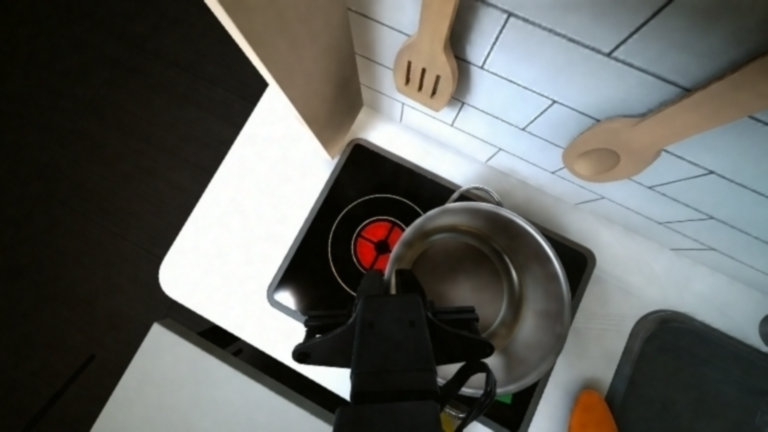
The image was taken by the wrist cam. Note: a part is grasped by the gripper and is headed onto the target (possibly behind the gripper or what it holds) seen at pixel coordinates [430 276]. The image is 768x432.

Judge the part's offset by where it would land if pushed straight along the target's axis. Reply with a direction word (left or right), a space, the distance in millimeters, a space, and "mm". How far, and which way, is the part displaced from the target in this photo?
right 16 mm

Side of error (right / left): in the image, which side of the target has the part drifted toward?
Right

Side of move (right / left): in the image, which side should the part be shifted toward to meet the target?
Left

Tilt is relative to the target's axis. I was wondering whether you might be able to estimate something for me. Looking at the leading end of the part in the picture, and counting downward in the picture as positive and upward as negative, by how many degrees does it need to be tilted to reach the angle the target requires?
-7°

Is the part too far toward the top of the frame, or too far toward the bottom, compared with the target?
Too far toward the bottom
